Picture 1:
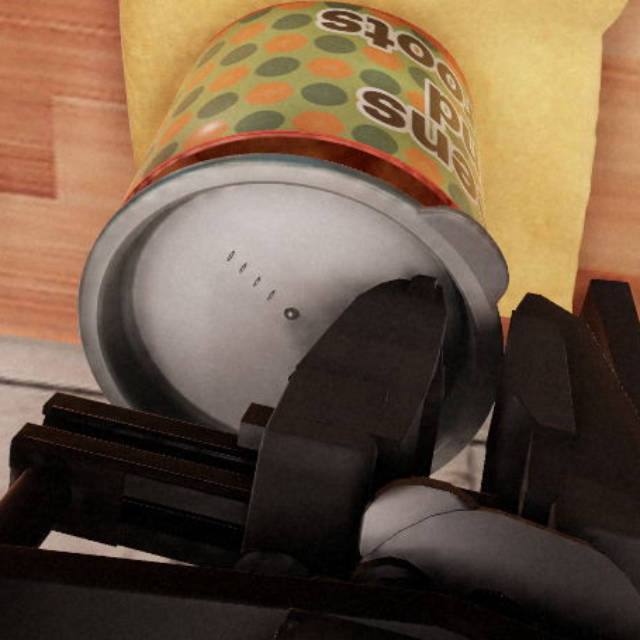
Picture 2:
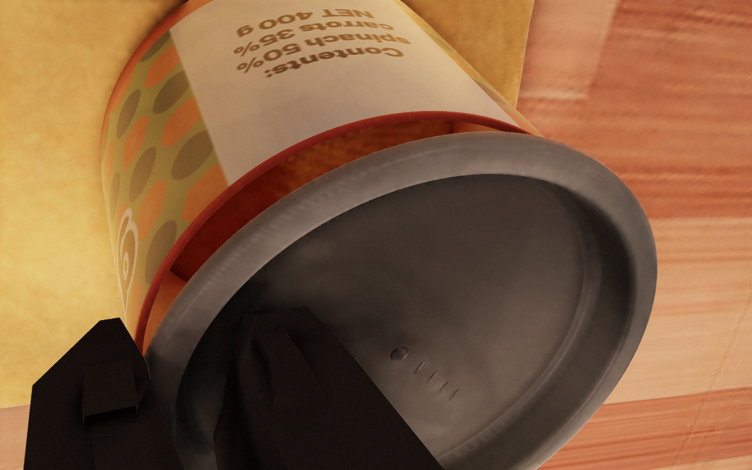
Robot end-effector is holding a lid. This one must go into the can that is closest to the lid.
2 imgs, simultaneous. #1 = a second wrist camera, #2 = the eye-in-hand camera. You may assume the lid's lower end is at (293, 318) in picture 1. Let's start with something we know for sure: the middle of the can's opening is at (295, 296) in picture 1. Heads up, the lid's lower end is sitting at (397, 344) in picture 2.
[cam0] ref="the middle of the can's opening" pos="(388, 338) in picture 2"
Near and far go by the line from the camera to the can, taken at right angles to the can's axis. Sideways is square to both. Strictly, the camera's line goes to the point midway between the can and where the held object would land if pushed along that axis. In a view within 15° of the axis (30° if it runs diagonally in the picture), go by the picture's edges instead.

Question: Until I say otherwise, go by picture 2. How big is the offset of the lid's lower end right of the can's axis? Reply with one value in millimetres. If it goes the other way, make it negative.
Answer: 1

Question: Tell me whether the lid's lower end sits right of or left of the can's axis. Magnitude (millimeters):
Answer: Right, 1 mm

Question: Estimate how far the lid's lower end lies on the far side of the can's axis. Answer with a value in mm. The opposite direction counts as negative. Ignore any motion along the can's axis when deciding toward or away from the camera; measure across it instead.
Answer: -2

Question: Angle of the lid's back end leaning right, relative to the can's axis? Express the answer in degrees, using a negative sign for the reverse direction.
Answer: 1

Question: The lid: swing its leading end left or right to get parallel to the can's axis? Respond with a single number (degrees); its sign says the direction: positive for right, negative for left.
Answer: 1

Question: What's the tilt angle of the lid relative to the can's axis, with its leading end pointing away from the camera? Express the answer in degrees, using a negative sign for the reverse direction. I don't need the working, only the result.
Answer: -5

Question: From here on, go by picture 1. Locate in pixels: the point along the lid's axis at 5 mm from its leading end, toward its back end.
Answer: (287, 340)

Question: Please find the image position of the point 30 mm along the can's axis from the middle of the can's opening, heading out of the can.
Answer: (265, 457)

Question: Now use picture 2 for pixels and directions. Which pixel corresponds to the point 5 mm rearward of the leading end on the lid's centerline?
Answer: (413, 372)

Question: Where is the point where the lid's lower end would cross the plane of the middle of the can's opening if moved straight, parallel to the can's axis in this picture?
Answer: (388, 328)

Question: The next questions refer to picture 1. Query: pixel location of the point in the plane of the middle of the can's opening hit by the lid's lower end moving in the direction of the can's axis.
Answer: (296, 304)

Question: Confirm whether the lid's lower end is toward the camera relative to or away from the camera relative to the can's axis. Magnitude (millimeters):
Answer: Away, 2 mm
